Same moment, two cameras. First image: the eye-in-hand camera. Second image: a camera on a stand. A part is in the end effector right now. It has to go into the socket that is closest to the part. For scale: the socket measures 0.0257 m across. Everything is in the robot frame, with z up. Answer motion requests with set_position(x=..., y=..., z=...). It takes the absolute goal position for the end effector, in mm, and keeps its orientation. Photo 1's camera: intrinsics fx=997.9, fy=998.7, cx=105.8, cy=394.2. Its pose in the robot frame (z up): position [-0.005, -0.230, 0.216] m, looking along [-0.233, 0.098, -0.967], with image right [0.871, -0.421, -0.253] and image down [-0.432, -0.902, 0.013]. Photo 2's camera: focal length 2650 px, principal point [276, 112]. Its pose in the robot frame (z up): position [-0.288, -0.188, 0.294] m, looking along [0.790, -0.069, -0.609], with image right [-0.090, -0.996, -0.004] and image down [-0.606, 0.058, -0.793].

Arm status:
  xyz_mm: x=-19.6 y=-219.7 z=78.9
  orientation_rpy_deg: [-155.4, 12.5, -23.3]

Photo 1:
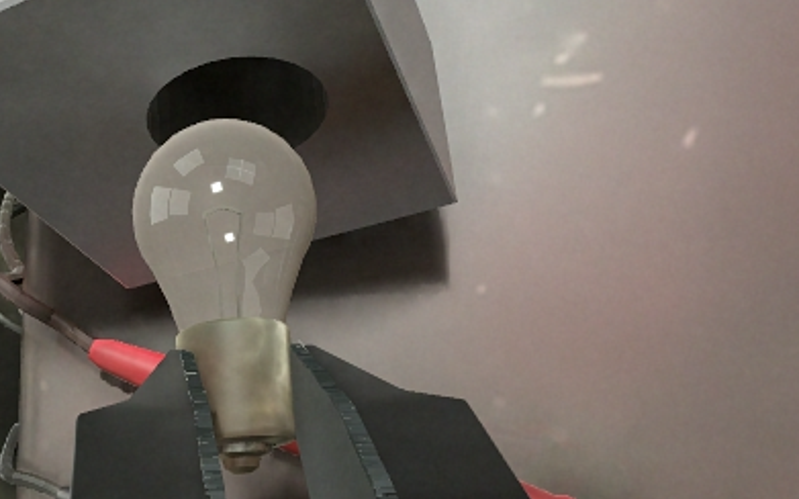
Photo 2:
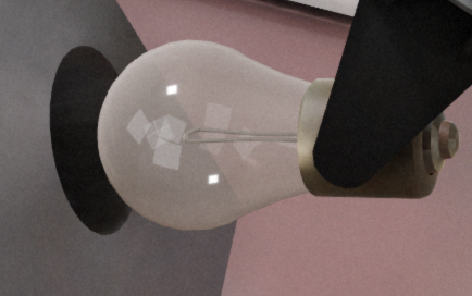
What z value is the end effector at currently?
78.9 mm
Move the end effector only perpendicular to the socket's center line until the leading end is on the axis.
set_position(x=-17.5, y=-221.3, z=76.6)
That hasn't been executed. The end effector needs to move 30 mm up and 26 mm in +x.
set_position(x=6.4, y=-219.7, z=108.9)
